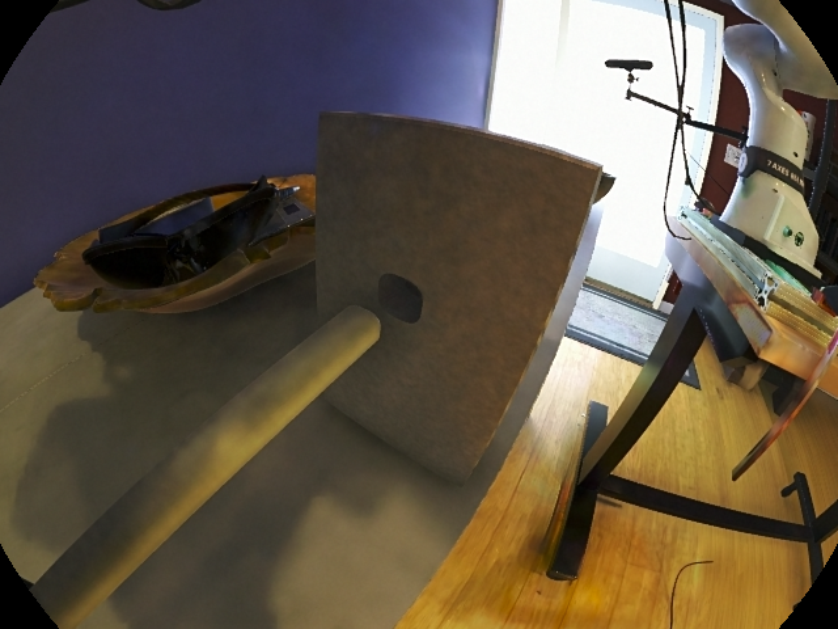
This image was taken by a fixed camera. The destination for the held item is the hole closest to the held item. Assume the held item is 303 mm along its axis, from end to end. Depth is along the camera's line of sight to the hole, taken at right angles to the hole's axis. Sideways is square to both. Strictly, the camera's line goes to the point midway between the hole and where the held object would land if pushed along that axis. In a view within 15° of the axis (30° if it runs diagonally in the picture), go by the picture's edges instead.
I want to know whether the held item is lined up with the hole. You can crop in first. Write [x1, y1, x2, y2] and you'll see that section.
[270, 180, 460, 370]
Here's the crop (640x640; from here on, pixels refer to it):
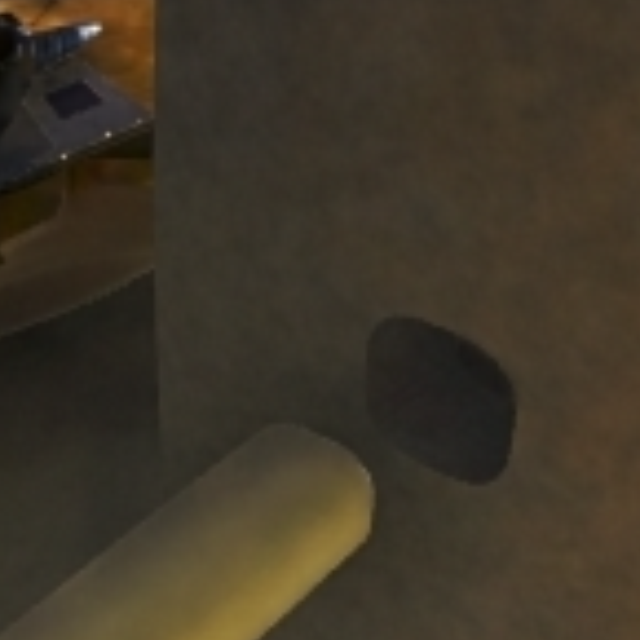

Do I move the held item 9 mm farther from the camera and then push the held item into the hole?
No. That move goes the wrong way. Tilt the held item's back end 5° up in the image, pivoting on its leading end. Shift the held item 9 mm closer to the camera. Then push it straight in.

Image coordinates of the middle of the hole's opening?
x=436, y=401

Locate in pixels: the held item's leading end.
x=323, y=476

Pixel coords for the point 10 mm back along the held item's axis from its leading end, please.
x=238, y=548

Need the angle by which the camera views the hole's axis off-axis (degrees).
45

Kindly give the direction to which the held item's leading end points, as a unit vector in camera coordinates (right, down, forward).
[0.50, -0.50, 0.71]

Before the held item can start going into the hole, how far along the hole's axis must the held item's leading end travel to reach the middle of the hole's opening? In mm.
6 mm

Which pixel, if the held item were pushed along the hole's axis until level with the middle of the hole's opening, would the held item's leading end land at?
x=372, y=443

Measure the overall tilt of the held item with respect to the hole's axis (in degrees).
5
